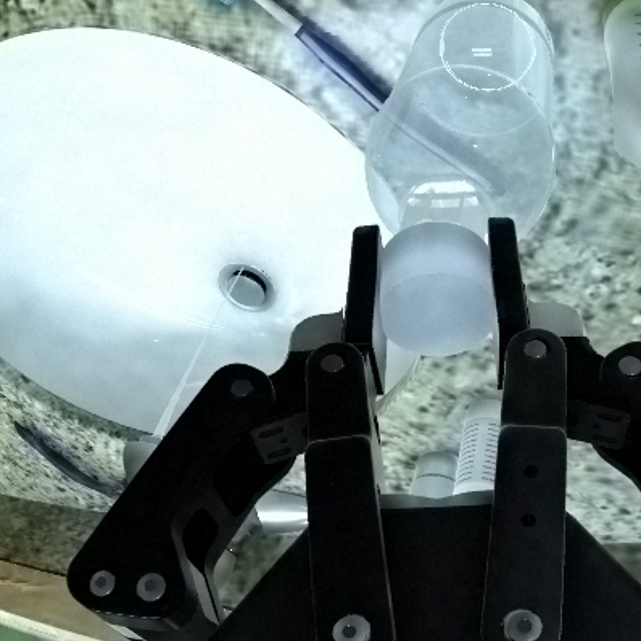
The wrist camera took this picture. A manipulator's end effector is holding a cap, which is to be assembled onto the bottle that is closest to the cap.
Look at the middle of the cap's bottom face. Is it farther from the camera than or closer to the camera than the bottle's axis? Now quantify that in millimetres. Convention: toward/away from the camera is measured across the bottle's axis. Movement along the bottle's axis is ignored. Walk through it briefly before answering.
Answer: Leading end at x=436, y=266, bottle at x=438, y=256
Gap along the axis ≈ 4.3 mm
Pushed straight on, it lands at x=438, y=256
Its miss has a component of 0.1 px closer to the camera
Scale that way ≈ 3.1 px/mm
Offset = 0.1 / 3.1 = 0.0 mm
So: 0.0 mm

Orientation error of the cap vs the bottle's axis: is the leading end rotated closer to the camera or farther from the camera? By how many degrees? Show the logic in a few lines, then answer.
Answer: Leading end at x=436, y=266
10 mm back along its center line: x=436, y=293
If it were straight, that would be at x=429, y=291
The difference has a component of 1.1 px farther from the camera
At about 3.17 px/mm, that's 1.1 / 3.17 = 0.3 mm
Its back end leans asin(0.3 / 10) = 2° that way, so its leading end points closer to the camera
So: Closer, 2°
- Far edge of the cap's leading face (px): x=425, y=307
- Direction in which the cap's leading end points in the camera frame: [-0.03, -0.64, 0.77]
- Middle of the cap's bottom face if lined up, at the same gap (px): x=436, y=266
